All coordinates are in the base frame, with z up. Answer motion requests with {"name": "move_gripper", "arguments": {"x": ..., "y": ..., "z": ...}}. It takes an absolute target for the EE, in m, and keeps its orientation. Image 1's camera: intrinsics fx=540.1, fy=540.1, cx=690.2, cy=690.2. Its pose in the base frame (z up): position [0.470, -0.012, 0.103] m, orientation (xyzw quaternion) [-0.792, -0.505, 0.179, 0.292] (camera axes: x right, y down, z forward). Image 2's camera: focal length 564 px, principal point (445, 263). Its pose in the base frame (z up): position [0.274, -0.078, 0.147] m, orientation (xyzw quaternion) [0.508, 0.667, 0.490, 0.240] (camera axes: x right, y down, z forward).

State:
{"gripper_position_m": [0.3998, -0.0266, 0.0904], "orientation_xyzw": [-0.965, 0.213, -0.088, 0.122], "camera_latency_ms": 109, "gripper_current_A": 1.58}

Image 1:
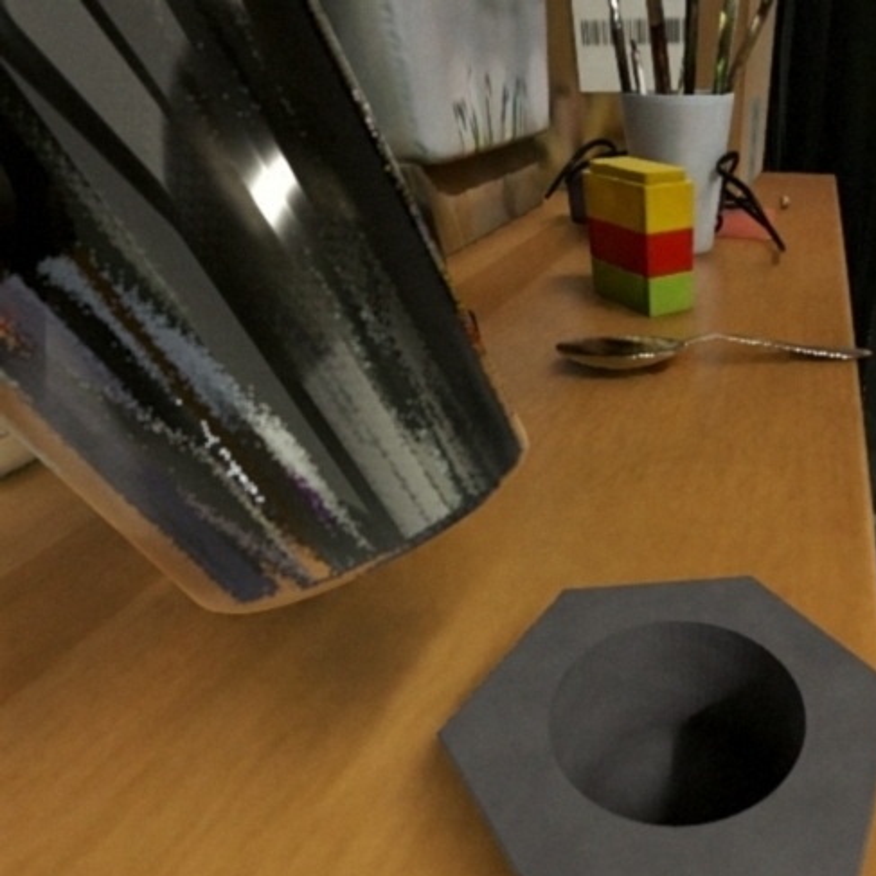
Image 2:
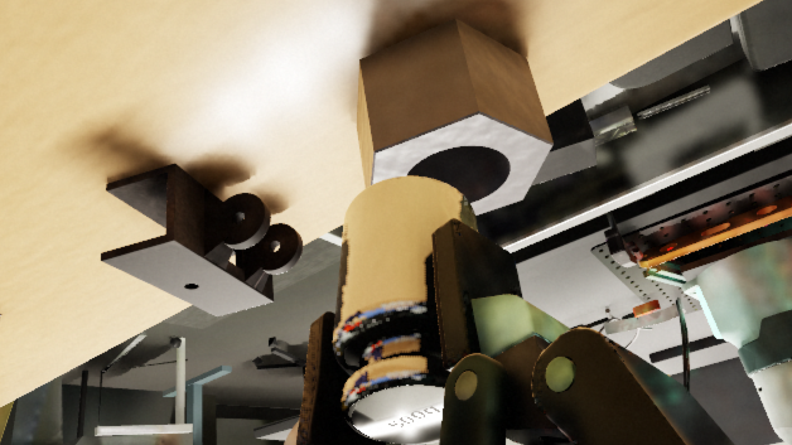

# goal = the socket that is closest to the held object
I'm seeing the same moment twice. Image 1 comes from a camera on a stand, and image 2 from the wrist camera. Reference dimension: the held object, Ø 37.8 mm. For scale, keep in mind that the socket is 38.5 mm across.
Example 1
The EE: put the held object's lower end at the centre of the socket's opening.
{"name": "move_gripper", "arguments": {"x": 0.4176, "y": 0.0020, "z": 0.0604}}
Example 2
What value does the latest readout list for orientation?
[-0.965, 0.213, -0.088, 0.122]
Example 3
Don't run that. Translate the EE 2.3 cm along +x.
{"name": "move_gripper", "arguments": {"x": 0.4228, "y": -0.0266, "z": 0.0904}}
